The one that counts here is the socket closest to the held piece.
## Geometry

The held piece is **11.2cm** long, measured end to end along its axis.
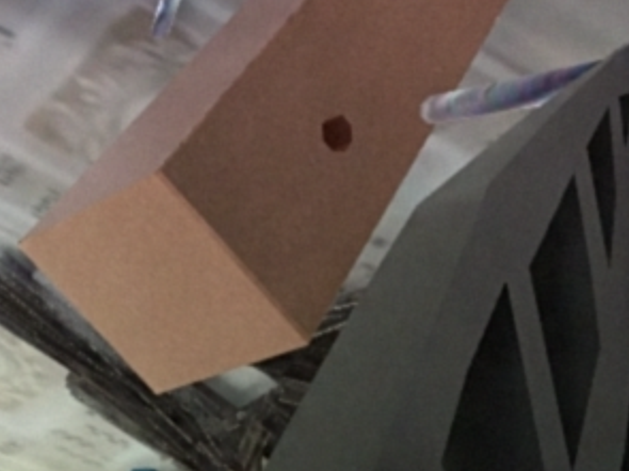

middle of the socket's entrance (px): (337, 132)
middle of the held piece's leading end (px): (432, 110)
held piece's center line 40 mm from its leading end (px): (560, 85)
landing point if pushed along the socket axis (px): (354, 145)
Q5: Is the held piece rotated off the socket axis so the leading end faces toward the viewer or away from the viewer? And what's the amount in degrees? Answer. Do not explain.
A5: away, 18°
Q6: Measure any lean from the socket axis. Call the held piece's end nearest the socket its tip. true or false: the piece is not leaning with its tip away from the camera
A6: false
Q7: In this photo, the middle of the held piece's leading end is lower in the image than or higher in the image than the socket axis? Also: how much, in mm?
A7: lower, 3.4 mm
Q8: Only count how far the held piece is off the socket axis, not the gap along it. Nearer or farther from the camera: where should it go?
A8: nearer
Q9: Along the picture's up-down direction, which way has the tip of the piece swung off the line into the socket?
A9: Upward
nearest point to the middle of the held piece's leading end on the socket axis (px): (414, 95)
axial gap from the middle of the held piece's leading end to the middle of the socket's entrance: 21.5 mm
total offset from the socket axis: 4.4 mm
